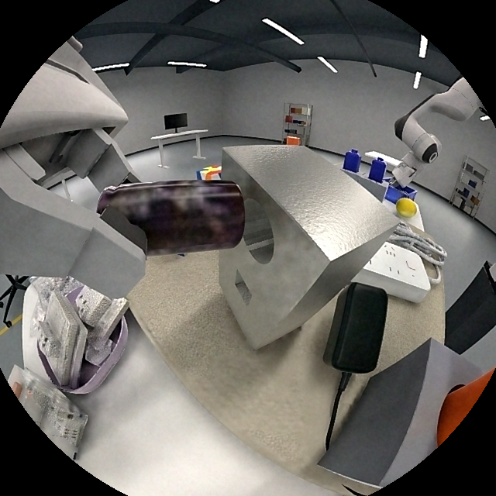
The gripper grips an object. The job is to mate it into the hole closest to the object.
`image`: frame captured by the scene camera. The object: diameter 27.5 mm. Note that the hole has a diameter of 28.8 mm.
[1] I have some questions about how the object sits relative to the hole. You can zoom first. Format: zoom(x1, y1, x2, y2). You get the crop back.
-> zoom(60, 130, 300, 370)
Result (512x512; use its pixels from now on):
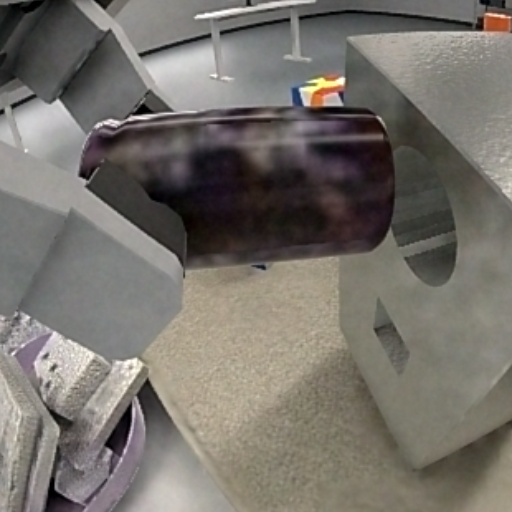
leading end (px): [370, 179]
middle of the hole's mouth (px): [415, 217]
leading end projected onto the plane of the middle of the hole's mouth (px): [405, 171]
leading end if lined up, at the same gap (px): [381, 227]

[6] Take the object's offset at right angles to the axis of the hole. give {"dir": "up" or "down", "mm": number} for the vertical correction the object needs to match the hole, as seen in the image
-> {"dir": "down", "mm": 9.4}

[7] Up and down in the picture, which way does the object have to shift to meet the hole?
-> Down

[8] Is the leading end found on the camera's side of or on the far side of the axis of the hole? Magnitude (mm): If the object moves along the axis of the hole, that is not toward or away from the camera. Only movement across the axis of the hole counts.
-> camera's side, 0.7 mm

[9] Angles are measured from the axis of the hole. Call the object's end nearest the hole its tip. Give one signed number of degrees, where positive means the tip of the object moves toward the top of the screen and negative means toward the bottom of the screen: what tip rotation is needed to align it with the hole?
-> 11

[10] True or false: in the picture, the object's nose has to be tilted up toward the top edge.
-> True
